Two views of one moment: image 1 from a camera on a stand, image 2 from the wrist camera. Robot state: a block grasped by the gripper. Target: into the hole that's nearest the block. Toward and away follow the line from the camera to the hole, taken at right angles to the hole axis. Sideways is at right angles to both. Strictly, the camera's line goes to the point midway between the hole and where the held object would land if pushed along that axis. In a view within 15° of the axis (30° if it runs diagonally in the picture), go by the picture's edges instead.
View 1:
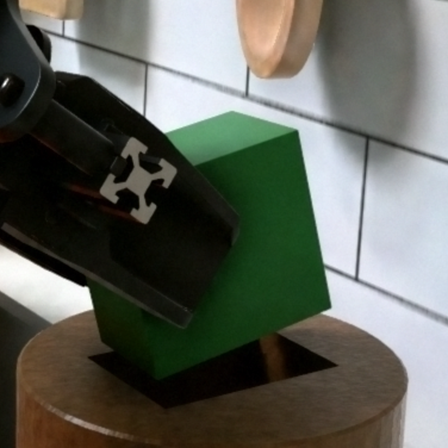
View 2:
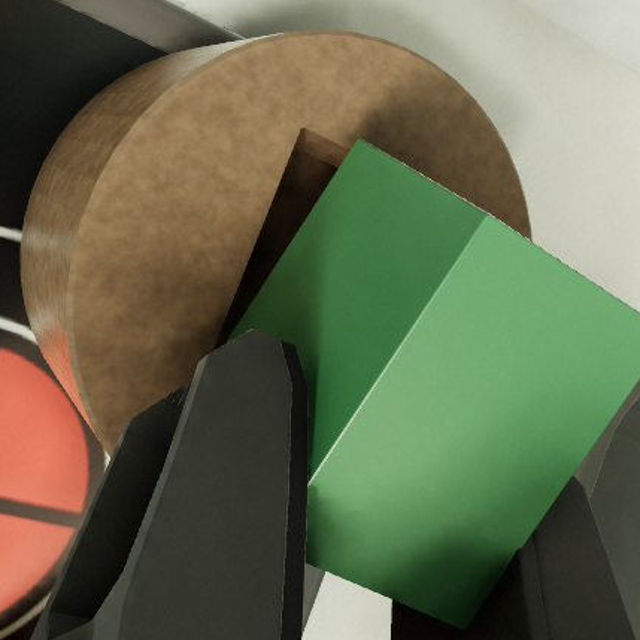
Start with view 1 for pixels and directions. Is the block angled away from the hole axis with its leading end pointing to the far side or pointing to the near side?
far side
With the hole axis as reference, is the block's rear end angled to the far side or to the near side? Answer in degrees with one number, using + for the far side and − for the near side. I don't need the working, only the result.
-3
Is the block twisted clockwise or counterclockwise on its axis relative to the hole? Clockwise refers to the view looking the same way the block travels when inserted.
clockwise
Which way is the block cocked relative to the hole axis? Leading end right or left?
right
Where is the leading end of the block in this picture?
(215, 325)
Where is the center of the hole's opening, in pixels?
(213, 361)
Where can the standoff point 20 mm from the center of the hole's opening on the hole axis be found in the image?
(217, 264)
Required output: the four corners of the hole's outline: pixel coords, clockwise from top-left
(86, 357), (254, 320), (339, 365), (165, 409)
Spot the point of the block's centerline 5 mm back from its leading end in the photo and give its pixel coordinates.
(210, 302)
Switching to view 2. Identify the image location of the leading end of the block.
(355, 300)
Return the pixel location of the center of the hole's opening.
(330, 293)
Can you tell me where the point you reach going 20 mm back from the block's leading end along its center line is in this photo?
(411, 363)
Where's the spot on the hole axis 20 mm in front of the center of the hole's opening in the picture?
(405, 324)
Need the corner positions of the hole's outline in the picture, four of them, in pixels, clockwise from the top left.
(301, 126), (452, 199), (358, 448), (193, 399)
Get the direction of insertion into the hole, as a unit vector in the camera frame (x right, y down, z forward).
[-0.42, -0.09, 0.90]
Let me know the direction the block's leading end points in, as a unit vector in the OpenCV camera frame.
[-0.25, -0.25, 0.94]
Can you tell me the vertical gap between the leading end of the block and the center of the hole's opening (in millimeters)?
7.4
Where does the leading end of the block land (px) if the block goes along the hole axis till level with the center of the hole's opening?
(330, 290)
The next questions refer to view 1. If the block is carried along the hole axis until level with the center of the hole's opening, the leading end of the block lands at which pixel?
(214, 360)
